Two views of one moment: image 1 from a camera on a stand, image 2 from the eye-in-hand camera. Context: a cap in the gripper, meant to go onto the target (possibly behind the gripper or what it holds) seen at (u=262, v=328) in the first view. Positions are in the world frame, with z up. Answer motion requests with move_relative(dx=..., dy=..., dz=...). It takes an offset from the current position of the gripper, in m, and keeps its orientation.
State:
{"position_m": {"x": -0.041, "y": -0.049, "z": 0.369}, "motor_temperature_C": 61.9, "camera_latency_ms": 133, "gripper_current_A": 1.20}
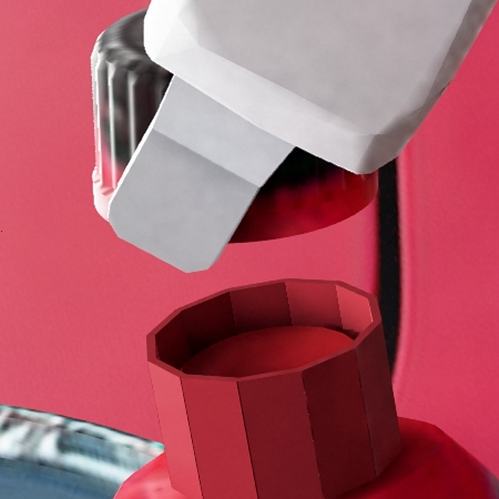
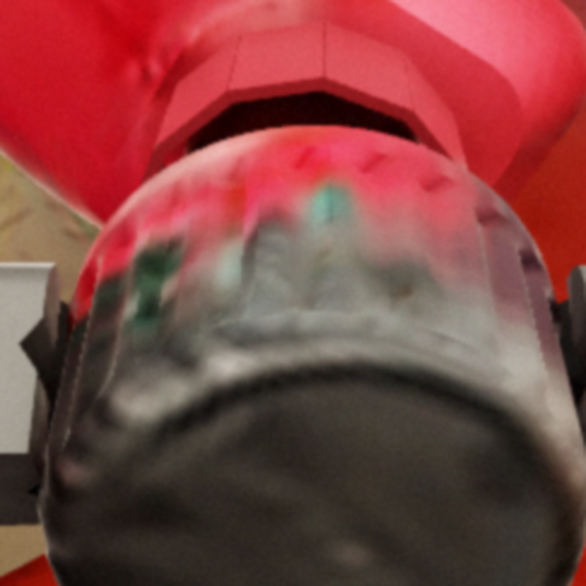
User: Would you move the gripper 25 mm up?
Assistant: move_relative(dx=0.000, dy=0.000, dz=0.025)
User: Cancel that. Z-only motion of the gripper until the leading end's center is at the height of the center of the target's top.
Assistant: move_relative(dx=0.000, dy=0.000, dz=-0.023)
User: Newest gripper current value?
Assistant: 1.20 A
